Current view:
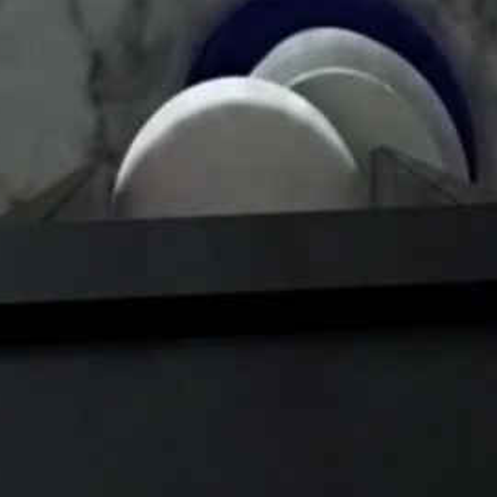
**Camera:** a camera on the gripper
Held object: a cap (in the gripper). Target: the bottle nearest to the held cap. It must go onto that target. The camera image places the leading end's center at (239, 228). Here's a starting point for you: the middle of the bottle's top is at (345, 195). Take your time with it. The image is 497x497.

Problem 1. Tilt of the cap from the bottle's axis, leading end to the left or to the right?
Left
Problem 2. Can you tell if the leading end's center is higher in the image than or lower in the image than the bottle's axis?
Lower
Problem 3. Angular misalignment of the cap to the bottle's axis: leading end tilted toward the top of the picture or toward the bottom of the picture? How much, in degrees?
9° up
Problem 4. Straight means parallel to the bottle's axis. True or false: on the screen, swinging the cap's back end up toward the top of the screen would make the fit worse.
False
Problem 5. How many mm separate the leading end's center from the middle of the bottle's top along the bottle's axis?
Hard to tell from nearly end-on: probably 5 to 25 mm. A look from the side would help.
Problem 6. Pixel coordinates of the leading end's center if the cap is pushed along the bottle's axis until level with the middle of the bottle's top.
(245, 210)
